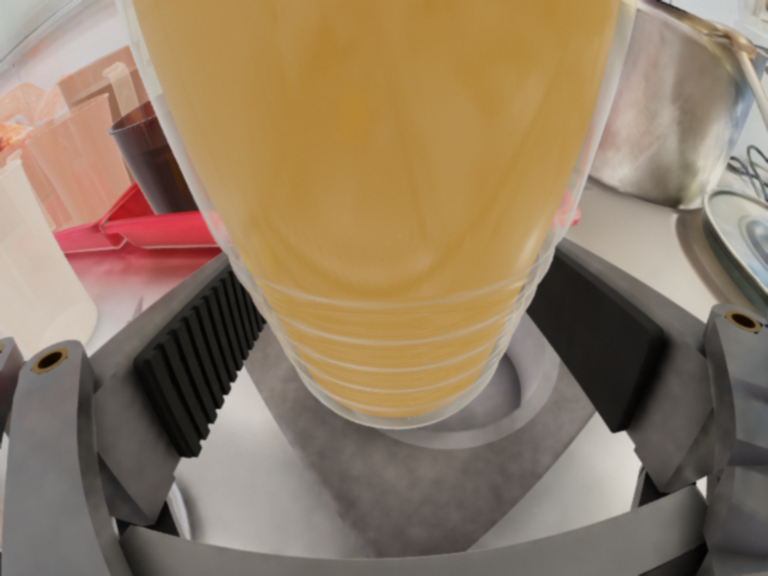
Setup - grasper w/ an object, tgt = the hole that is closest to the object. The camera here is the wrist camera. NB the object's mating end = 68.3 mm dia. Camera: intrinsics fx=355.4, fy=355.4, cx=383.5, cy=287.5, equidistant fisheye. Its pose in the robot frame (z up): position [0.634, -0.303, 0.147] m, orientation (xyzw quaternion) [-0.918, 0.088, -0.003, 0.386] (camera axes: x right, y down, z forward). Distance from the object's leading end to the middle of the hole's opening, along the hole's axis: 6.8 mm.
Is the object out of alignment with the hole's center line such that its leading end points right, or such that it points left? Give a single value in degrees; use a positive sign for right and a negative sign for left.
-1
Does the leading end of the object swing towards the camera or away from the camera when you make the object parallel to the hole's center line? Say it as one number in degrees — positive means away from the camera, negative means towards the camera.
-1
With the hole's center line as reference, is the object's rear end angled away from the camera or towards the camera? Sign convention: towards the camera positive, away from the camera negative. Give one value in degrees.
1
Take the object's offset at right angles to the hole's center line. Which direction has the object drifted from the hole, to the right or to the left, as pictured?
It has drifted to the left.
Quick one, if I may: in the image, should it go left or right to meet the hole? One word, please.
right
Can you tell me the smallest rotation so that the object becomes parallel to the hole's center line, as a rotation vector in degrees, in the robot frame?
[-1, -1, 0]
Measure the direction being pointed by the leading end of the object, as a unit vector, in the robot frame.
[-0.01, 0.02, -1.00]
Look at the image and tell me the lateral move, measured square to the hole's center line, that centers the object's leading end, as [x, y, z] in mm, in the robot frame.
[17.1, 2.2, 0.0]
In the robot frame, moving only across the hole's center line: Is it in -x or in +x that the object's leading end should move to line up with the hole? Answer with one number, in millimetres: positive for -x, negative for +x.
-17.1
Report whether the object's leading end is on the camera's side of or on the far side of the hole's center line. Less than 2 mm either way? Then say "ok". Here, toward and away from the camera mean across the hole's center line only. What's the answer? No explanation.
Camera's side
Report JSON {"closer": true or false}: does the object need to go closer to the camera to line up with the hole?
{"closer": false}
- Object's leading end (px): (396, 336)
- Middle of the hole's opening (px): (445, 335)
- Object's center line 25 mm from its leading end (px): (394, 281)
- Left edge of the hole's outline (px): (342, 331)
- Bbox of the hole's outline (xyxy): [341, 266, 545, 431]
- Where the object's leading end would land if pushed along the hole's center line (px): (397, 349)
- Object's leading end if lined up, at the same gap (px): (446, 322)
